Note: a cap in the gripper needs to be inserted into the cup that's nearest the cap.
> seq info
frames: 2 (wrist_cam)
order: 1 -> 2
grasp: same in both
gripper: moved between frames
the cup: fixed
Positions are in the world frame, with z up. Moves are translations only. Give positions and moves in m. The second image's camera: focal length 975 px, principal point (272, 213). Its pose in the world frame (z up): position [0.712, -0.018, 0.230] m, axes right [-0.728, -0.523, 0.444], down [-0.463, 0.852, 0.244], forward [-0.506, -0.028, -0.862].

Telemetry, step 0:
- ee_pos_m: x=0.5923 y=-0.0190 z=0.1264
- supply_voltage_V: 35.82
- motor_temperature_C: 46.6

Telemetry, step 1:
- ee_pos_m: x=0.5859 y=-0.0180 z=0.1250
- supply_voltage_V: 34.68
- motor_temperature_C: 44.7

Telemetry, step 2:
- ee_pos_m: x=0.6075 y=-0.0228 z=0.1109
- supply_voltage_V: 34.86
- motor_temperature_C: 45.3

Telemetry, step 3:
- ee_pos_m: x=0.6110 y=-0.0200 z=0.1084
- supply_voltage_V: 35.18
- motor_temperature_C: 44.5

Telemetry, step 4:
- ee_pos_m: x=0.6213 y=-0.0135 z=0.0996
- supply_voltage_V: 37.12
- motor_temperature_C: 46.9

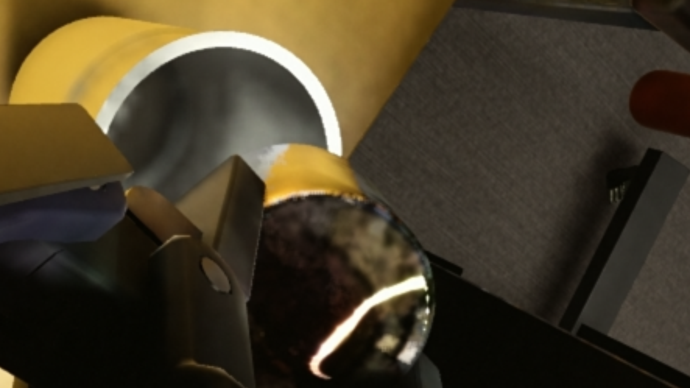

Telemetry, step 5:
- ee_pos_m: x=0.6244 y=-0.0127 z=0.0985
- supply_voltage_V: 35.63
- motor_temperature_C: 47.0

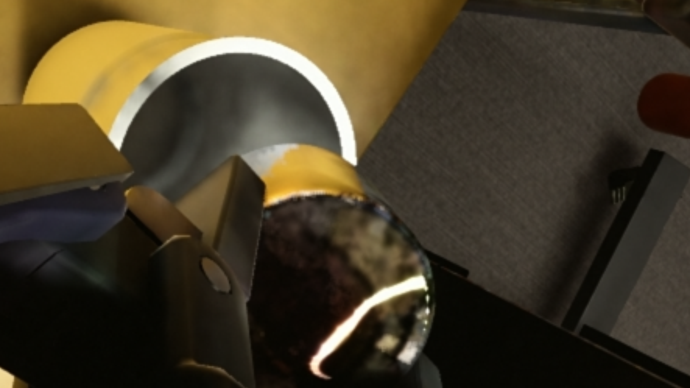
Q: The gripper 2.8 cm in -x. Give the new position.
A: x=0.5964 y=-0.0127 z=0.0985

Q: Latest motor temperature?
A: 47.0 C

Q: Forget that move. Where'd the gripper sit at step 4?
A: x=0.6213 y=-0.0135 z=0.0996

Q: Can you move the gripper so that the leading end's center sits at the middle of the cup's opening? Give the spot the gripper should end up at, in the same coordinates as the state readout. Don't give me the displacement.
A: x=0.6236 y=-0.0191 z=0.0658
